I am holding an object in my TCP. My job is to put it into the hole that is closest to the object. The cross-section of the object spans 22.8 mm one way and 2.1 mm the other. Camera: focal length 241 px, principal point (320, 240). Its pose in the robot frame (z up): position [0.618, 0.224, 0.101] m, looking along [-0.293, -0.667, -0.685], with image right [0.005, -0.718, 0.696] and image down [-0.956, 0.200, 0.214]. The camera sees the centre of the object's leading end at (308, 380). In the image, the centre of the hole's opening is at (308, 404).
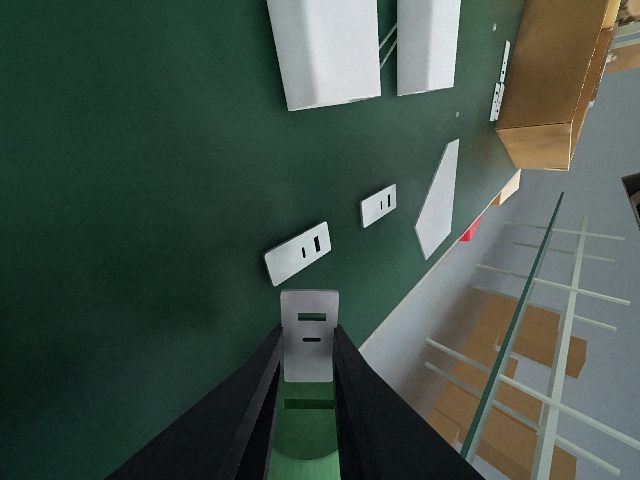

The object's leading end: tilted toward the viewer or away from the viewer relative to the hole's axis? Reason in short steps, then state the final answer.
If it were straight, the object would be seen about 43° from end-on
It's seen about 36° from end-on
Its back end leans 43 - 36 = 7° toward the viewer, so its leading end points away from the viewer
Final answer: away
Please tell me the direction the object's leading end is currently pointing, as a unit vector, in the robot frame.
[-0.99, -0.07, -0.10]
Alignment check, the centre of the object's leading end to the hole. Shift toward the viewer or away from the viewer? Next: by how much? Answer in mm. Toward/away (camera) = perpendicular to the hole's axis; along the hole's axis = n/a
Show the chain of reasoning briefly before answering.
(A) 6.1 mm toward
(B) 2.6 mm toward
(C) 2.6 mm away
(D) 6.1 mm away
Leading end at (308, 380), hole at (308, 404)
Gap along the axis ≈ 18.2 mm
Pushed straight in, it lands at (309, 409)
Its miss has a component of 5.0 px toward the viewer
Scale that way ≈ 1.91 px/mm
Offset = 5.0 / 1.91 = 2.6 mm
Final answer: C
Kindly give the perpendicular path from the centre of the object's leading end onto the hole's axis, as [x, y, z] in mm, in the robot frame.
[0.0, -1.6, -2.1]
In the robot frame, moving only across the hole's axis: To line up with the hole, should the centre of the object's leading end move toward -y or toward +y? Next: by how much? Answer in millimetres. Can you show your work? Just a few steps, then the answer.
Move to the right ≈ -0.2 mm, along [0.00, -0.75, 0.66]
Move away from the viewer ≈ 2.6 mm, along [0.00, -0.66, -0.75]
y: -0.2 × -0.75 + 2.6 × -0.66 = -1.6 mm
Final answer: 1.6 mm -y
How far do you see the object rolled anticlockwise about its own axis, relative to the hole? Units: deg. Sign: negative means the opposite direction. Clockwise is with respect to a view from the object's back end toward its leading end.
2
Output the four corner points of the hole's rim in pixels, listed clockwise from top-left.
(283, 398), (334, 399), (334, 409), (282, 408)
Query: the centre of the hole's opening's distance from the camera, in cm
14.7 cm
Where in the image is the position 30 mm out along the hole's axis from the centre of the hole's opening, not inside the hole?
(308, 355)
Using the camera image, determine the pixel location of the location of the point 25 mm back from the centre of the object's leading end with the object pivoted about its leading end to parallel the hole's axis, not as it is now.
(308, 335)
